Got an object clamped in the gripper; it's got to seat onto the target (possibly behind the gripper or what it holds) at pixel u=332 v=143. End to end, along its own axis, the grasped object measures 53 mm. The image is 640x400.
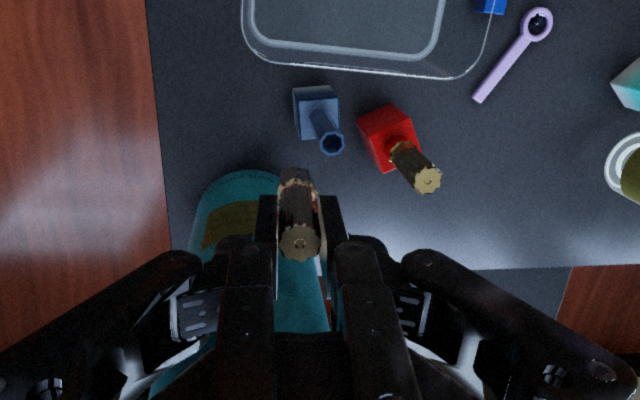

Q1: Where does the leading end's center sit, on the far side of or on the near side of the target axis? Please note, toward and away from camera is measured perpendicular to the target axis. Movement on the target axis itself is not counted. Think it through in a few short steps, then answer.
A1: Leading end at [295, 183], target at [332, 143]
Gap along the axis ≈ 28.9 mm
Pushed straight on, it lands at [290, 161]
Its miss has a component of 2.8 px to the far side
Scale that way ≈ 1.85 px/mm
Offset = 2.8 / 1.85 = 1.5 mm
Final answer: far side
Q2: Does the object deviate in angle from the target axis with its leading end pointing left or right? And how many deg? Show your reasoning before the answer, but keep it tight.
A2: Leading end at [295, 183]
50 mm back along its center line: [299, 239]
If it were straight, that would be at [307, 237]
The difference has a component of 7.9 px left
At about 2.83 px/mm, that's 7.9 / 2.83 = 2.8 mm
Its back end leans asin(2.8 / 50) = 3° that way, so its leading end points right
Final answer: 3° right
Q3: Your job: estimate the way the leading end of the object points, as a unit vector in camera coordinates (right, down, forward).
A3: [-0.08, -0.43, 0.90]
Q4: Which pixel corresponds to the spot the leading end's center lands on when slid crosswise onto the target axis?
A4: [342, 163]
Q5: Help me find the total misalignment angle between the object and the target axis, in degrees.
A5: 3
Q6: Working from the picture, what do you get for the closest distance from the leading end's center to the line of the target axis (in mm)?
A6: 23.0
